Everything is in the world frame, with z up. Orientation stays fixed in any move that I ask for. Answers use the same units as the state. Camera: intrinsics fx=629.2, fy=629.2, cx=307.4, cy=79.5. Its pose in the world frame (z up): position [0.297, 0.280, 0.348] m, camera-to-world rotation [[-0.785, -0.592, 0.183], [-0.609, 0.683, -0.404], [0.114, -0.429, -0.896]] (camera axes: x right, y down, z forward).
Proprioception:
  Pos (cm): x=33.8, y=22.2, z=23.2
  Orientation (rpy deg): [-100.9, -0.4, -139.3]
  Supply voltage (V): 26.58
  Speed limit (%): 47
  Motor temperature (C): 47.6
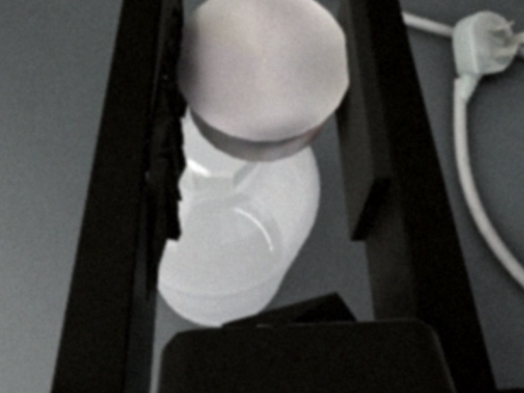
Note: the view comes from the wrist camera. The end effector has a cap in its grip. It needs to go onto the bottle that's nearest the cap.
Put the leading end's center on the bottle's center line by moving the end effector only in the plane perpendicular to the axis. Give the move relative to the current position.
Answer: x=1.1, y=0.4, z=0.0
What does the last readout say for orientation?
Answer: [-100.9, -0.4, -139.3]
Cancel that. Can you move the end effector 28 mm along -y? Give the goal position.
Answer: x=33.8, y=19.4, z=23.2
